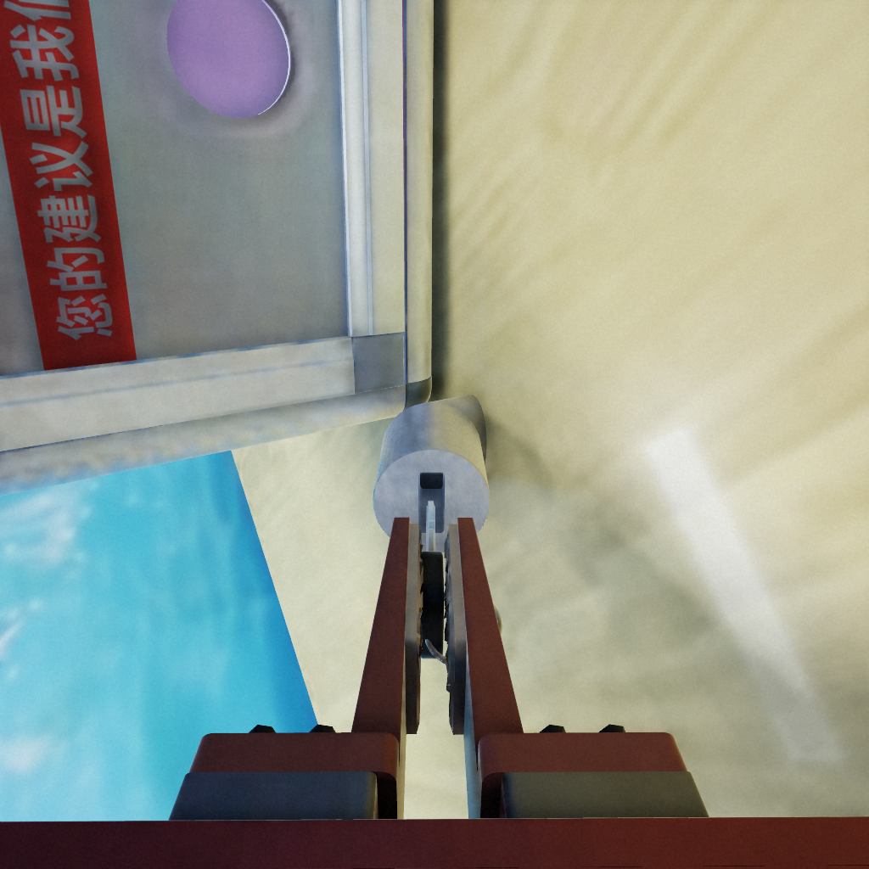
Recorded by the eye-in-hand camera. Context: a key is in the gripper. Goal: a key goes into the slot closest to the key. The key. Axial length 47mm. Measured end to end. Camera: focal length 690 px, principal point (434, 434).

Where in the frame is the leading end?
(430, 501)
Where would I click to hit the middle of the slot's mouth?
(431, 503)
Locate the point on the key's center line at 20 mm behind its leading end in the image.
(431, 555)
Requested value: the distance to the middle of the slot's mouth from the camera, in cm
18.0 cm
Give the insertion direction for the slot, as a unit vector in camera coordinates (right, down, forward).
[0.00, -0.36, 0.93]
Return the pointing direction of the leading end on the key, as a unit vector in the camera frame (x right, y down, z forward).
[-0.01, -0.55, 0.83]
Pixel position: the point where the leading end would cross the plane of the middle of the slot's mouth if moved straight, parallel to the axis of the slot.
(430, 501)
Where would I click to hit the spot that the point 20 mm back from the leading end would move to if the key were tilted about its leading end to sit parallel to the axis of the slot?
(430, 540)
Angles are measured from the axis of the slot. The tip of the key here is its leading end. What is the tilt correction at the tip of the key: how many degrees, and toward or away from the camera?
13° away from the camera
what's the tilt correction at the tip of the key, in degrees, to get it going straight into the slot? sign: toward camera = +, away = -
-13°
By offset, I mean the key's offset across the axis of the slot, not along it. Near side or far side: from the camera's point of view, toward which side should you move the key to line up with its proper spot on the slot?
Far side
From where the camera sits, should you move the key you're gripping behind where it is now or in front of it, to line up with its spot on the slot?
Behind
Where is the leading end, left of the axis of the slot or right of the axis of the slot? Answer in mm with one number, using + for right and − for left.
0
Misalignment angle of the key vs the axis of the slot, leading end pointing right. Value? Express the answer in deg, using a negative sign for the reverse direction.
0
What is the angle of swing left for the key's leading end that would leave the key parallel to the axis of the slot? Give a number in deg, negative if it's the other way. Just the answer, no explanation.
0
